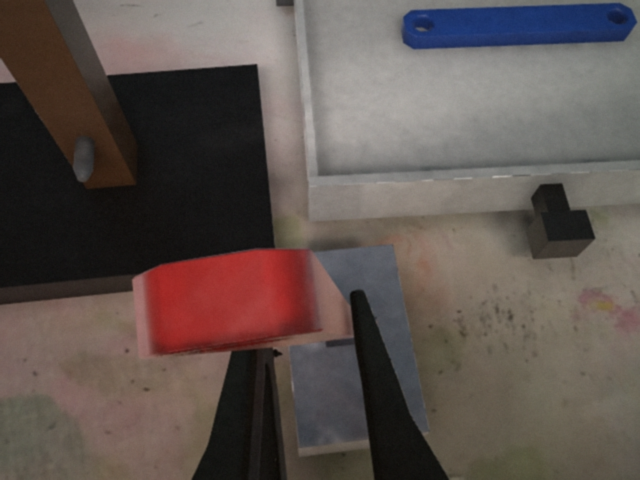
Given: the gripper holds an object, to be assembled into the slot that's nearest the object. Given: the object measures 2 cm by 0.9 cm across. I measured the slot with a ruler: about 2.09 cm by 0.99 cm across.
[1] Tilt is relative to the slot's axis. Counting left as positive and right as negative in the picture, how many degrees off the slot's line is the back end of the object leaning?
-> 3°

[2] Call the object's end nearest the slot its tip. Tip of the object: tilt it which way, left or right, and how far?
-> 3° to the left

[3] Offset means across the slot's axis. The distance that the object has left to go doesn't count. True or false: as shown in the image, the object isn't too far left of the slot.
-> False

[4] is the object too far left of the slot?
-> yes

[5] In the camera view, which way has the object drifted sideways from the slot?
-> To the left

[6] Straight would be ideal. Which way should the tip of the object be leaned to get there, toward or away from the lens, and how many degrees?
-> Toward the lens, 17°

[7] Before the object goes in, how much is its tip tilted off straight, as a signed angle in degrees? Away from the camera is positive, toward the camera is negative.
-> +17°

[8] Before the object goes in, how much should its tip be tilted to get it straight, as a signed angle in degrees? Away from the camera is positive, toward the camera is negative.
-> -17°
